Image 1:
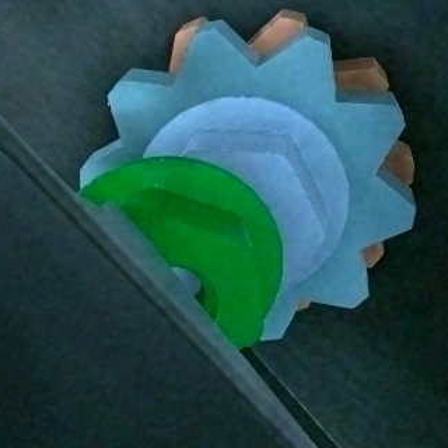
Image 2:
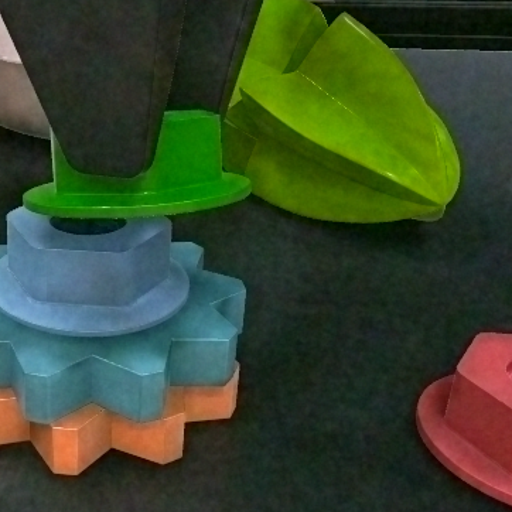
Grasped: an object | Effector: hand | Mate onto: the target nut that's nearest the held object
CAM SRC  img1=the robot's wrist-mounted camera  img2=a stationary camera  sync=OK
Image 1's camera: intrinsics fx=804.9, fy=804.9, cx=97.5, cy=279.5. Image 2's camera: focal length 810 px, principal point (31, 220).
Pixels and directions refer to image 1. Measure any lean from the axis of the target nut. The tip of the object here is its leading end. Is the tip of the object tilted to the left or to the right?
The tip is tilted to the left.

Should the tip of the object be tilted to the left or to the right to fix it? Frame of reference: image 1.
The tip should be tilted to the right.

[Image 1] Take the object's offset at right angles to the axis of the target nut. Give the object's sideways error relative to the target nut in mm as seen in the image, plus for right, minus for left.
-7.5 mm

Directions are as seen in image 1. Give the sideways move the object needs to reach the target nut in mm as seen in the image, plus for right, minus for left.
+7.5 mm

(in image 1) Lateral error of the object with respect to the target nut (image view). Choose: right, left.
Left

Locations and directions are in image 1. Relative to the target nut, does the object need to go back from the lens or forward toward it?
Forward toward the lens, 6.0 mm.
